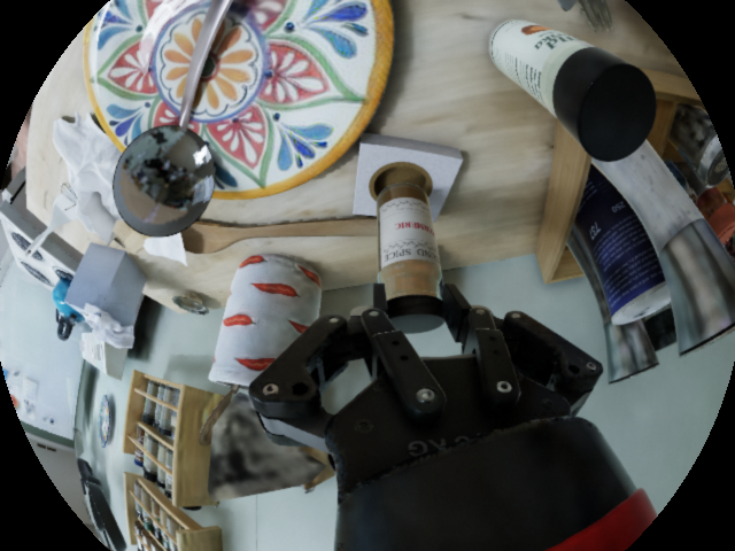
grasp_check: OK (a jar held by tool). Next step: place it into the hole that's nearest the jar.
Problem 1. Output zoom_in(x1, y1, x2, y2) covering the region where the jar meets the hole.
zoom_in(270, 110, 510, 350)
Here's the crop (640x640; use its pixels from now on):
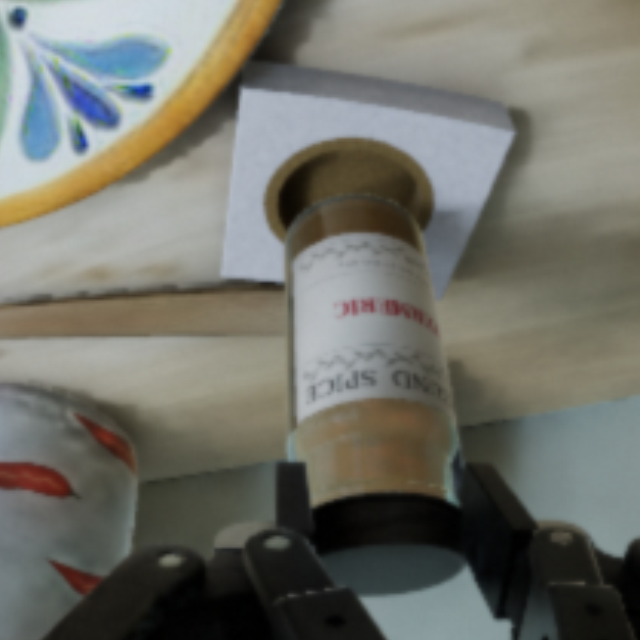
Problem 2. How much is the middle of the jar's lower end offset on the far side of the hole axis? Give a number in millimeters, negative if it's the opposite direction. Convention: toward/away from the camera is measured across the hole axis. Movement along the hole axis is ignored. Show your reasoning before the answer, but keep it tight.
Leading end at (353, 241), hole at (349, 206)
Gap along the axis ≈ 7.3 mm
Pushed straight in, it lands at (351, 227)
Its miss has a component of 20.5 px to the far side
Scale that way ≈ 2.24 px/mm
Offset = 20.5 / 2.24 = 9.2 mm
Final answer: 9.2
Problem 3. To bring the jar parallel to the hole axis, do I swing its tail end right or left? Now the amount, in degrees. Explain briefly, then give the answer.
Leading end at (353, 241)
50 mm back along its center line: (365, 364)
If it were straight, that would be at (362, 361)
The difference has a component of 2.8 px right
At about 3.49 px/mm, that's 2.8 / 3.49 = 0.8 mm
Its tail end leans asin(0.8 / 50) = 1° that way, so its leading end points left
Final answer: left, 1 degree
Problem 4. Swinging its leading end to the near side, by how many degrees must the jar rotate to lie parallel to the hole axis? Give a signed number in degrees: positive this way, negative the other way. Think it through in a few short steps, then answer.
Leading end at (353, 241)
50 mm back along its center line: (365, 364)
If it were straight, that would be at (362, 361)
The difference has a component of 2.8 px to the far side
At about 2.1 px/mm, that's 2.8 / 2.1 = 1.3 mm
Its tail end leans asin(1.3 / 50) = 1° that way, so its leading end points to the near side
Final answer: -1
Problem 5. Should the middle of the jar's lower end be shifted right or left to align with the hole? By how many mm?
left, 0.1 mm
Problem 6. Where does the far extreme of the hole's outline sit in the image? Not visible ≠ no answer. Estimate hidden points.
(354, 257)
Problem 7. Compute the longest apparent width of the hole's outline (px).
143 px
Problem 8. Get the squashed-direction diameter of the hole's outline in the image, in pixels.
108 px
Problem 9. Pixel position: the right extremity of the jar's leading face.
(420, 236)
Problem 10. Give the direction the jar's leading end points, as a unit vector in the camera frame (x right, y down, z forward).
[0.01, -0.87, 0.49]
